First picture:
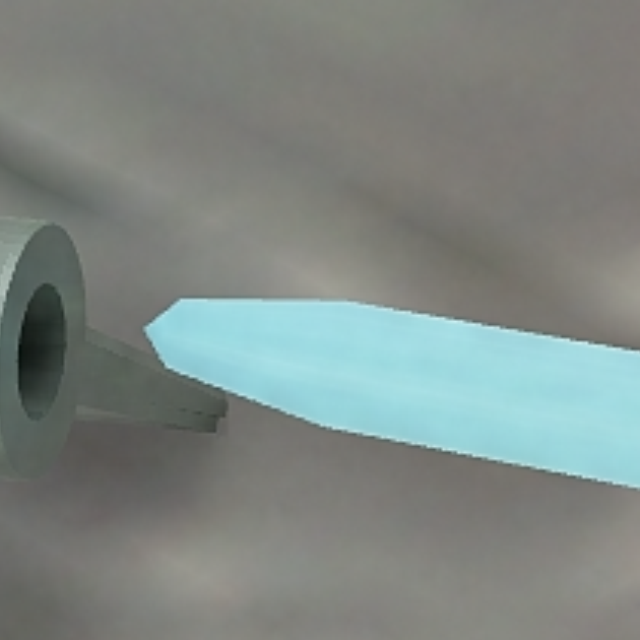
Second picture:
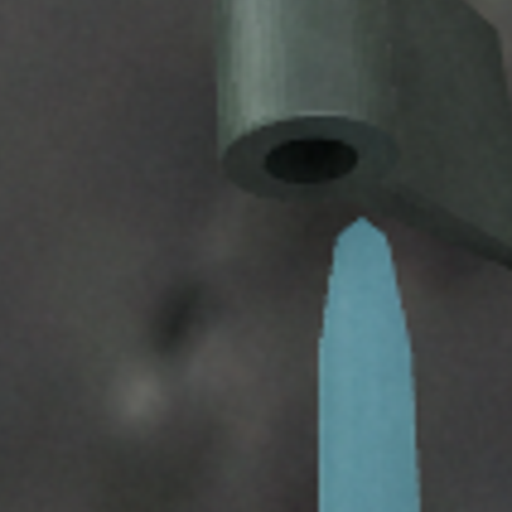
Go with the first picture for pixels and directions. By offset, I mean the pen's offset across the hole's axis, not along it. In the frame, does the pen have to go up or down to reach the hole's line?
It has to go down in the frame.
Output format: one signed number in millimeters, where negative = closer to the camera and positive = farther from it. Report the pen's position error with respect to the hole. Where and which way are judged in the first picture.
3.9
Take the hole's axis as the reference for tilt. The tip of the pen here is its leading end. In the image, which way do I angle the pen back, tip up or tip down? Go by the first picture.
Tip down
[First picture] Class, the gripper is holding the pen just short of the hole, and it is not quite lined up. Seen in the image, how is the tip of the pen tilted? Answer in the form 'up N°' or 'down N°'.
up 5°
